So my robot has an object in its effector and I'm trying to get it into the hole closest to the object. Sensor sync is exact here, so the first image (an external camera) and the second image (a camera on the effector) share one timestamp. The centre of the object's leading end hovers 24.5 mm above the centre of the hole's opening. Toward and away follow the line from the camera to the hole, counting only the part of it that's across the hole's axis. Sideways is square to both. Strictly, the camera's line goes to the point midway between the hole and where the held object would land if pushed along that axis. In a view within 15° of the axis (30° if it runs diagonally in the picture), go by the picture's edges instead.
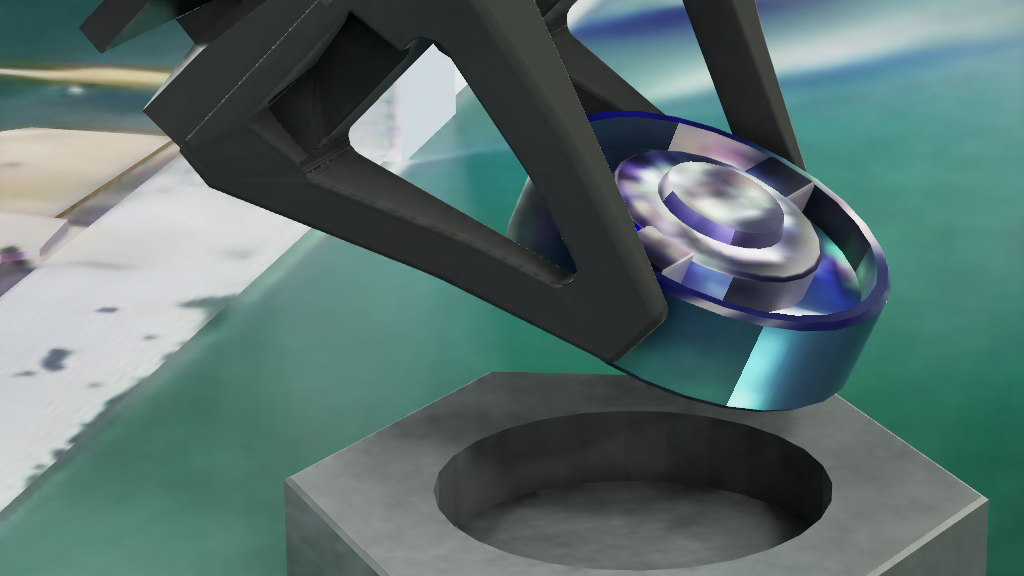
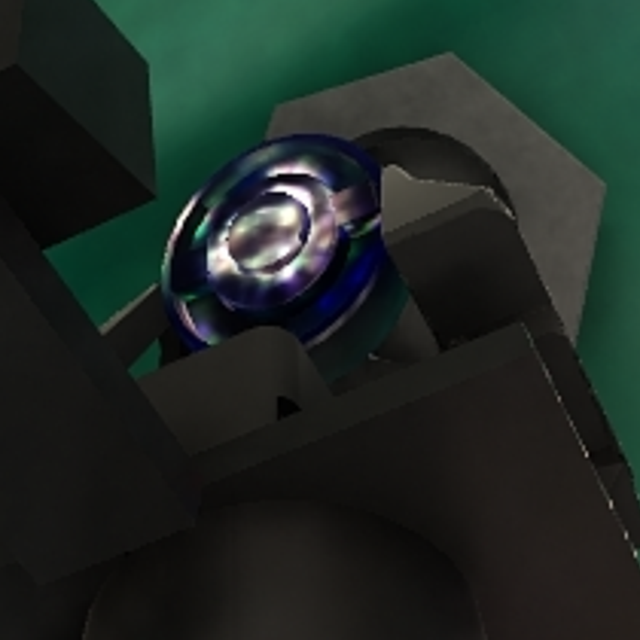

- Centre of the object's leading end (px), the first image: (677, 302)
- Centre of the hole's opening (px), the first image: (632, 486)
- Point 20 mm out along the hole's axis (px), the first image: (632, 377)
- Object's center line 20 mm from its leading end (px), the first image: (720, 209)
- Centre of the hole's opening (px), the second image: (400, 238)
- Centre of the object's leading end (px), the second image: (302, 271)
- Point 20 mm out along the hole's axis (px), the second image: (386, 226)
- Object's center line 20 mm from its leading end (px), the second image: (269, 233)
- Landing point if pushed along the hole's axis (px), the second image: (327, 281)
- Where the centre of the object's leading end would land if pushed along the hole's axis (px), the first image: (677, 432)

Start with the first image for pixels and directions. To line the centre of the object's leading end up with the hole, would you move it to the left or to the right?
Left

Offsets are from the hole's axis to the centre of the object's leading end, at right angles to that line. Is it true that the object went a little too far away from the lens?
Yes

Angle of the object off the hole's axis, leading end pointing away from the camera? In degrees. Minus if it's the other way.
10

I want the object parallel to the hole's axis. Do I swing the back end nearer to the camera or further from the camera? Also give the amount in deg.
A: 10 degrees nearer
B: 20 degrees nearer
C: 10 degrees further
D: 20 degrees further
C
